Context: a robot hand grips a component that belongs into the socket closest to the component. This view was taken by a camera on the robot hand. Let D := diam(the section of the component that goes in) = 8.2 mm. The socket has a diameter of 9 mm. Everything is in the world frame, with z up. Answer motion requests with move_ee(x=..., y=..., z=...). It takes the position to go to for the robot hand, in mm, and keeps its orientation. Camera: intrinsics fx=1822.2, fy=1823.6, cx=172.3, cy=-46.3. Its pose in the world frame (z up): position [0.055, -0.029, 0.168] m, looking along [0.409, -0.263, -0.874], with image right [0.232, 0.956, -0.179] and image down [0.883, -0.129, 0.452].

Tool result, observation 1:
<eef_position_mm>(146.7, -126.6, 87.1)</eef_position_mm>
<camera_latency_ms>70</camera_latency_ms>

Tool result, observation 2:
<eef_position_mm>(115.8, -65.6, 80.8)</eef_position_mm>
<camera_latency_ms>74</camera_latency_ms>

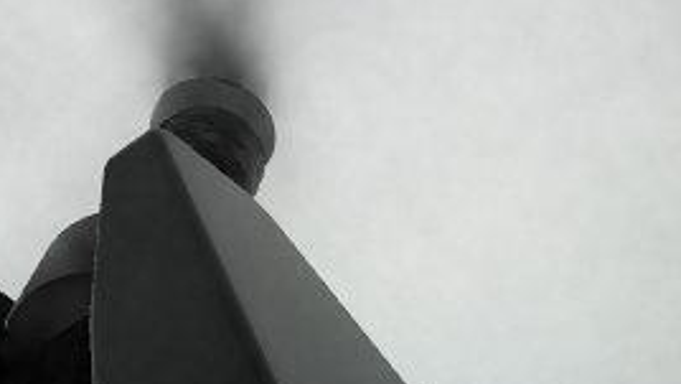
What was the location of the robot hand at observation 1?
(146.7, -126.6, 87.1)

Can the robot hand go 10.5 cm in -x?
move_ee(x=10.8, y=-65.6, z=80.8)

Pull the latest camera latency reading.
74 ms

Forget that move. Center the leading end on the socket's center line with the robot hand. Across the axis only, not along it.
move_ee(x=115.7, y=-65.8, z=80.8)
